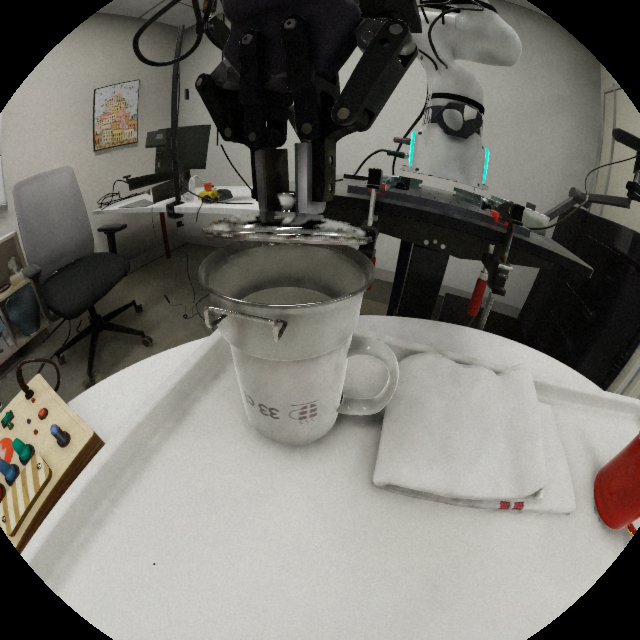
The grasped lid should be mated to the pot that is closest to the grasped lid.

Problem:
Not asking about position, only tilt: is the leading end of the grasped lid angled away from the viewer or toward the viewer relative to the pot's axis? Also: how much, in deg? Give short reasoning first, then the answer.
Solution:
If it were straight, the grasped lid would be seen about 73° from end-on
It's seen about 86° from end-on
Its top leans 86 - 73 = 13° away from the viewer, so its leading end points toward the viewer
So: 13 degrees toward
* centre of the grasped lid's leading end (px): [285, 235]
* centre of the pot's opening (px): [286, 259]
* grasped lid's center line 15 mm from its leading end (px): [287, 208]
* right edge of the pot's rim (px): [368, 261]
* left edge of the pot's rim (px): [204, 262]
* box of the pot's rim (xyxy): [201, 235, 371, 304]
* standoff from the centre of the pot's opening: 14.3 mm
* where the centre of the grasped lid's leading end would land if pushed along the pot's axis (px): [285, 259]
